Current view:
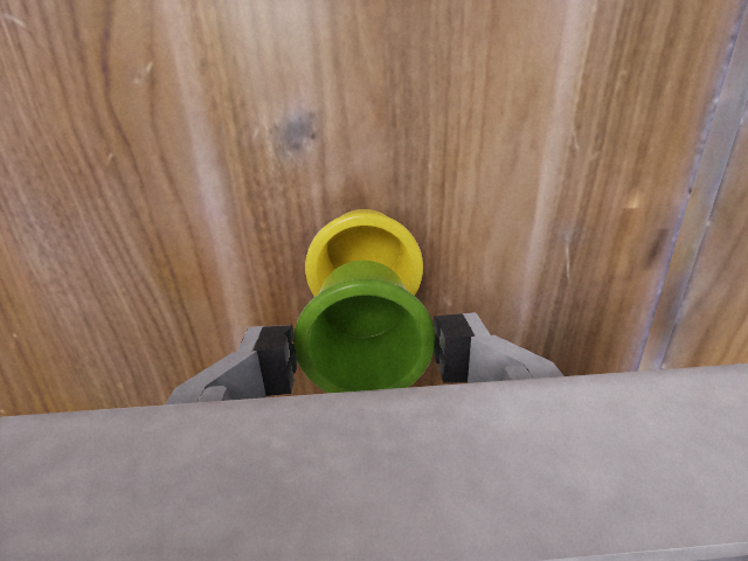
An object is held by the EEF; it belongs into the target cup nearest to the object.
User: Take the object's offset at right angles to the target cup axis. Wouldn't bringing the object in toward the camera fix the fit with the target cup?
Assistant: Yes

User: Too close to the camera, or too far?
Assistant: Too far.

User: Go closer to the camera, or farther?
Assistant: Closer.
